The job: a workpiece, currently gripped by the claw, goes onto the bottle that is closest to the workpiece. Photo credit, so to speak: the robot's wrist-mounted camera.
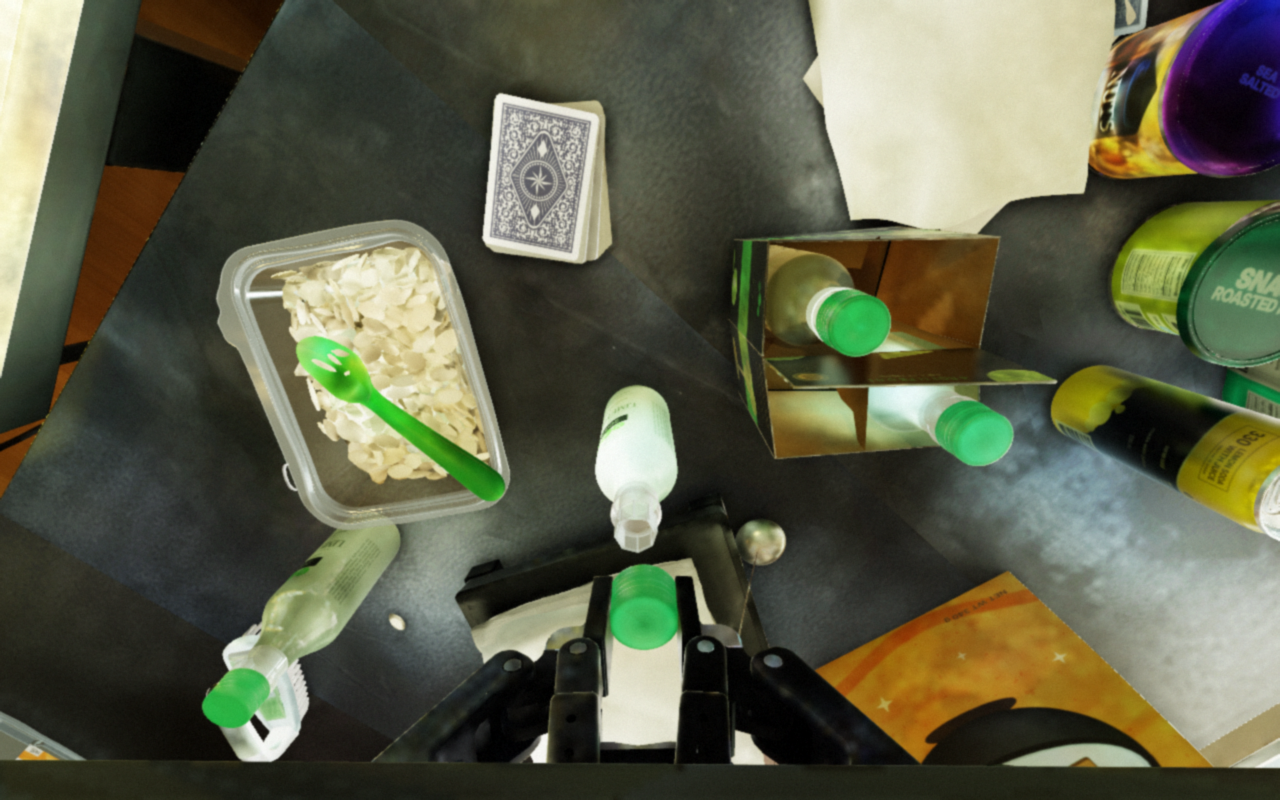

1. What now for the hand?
Move the workpiece 3.3 mm to the left and 5.5 mm further from the camera. Then push it straight on.
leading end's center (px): (643, 589)
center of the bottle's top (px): (635, 534)
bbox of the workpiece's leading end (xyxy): [611, 562, 676, 616]
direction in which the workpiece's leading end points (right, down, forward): [0.01, -0.33, 0.95]
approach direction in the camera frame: [0.00, -0.33, 0.95]
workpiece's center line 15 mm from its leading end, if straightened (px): (644, 617)
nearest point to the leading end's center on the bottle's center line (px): (635, 601)
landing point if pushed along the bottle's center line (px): (642, 524)
